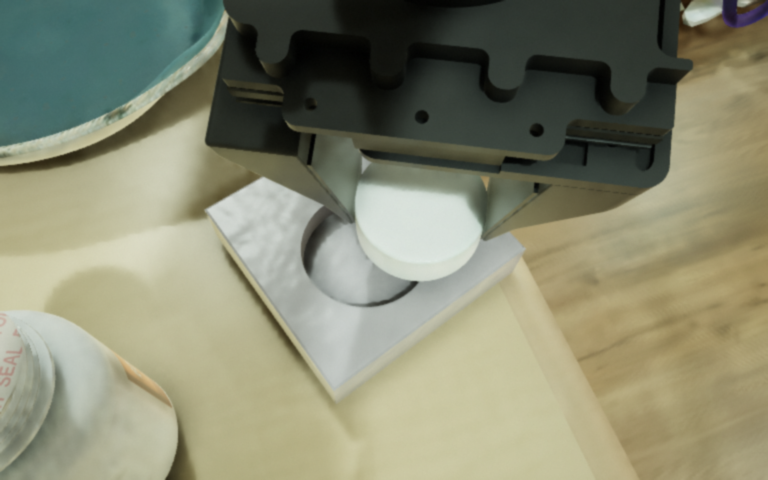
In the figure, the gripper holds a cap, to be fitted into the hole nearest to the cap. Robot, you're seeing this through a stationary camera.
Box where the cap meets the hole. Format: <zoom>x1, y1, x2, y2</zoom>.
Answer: <zoom>210, 70, 600, 460</zoom>
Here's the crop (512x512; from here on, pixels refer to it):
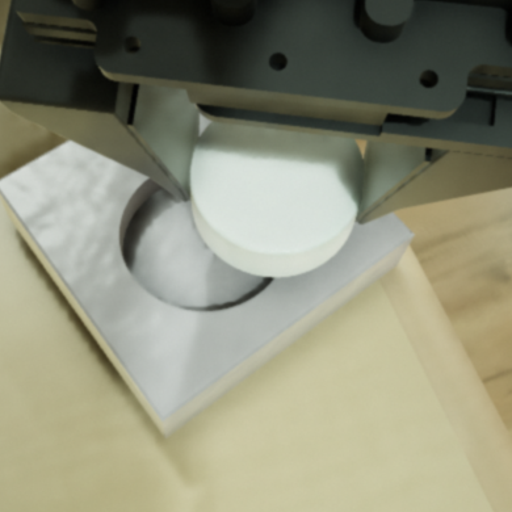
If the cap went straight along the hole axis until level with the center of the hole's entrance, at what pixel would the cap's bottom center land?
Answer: (271,214)
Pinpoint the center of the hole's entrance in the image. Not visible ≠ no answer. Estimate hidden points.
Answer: (204,231)
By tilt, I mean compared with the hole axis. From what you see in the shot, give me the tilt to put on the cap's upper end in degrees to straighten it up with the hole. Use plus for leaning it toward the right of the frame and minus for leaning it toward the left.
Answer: 2.2°
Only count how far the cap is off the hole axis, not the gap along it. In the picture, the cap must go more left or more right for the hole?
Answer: More left
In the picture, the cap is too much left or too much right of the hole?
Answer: Too much right
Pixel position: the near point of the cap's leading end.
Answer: (268,277)
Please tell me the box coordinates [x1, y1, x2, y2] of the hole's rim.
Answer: [119, 160, 288, 310]
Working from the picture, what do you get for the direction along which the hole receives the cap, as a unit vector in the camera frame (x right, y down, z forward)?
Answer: [-0.04, 0.47, 0.88]
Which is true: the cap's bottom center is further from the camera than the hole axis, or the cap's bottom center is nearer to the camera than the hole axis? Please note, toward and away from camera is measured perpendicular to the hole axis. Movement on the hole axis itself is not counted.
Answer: further
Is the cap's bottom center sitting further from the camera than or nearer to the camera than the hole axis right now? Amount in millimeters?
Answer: further, 7.5 mm
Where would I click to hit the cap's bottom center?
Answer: (274,199)
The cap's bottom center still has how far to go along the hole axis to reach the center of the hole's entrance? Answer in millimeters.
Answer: 8.3 mm
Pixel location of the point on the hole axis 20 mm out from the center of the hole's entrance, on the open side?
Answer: (204,195)
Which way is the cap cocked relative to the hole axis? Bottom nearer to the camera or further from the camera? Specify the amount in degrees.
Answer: further, 5.2°
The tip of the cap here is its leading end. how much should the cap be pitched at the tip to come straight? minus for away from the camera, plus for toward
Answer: +5.2°
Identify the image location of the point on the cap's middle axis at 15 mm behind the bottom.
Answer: (276,174)
